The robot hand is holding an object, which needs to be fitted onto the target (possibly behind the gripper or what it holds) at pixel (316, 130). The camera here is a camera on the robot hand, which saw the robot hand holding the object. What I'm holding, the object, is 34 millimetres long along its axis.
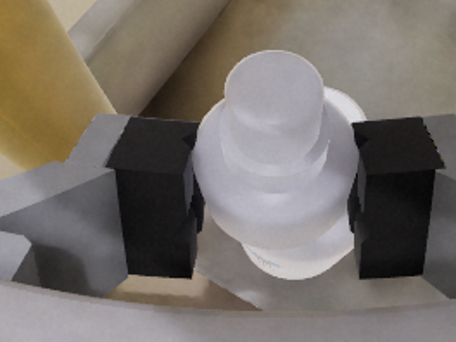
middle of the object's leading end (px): (275, 183)
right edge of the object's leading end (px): (349, 181)
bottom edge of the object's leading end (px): (275, 250)
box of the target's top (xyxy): [265, 84, 367, 177]
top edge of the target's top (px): (315, 84)
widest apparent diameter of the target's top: 102 px
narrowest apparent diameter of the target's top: 92 px
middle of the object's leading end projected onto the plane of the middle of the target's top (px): (275, 187)
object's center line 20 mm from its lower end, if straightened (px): (276, 152)

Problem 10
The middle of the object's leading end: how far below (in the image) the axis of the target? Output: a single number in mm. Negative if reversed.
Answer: 9.7

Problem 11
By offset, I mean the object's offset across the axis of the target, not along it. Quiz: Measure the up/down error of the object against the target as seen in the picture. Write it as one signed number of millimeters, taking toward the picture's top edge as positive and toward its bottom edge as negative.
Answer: -9.7 mm

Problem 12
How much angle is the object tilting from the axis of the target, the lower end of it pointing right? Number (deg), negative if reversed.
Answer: 0

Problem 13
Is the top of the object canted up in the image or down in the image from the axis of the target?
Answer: up

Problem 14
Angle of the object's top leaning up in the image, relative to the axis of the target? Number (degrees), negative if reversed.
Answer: 6
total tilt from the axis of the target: 6°
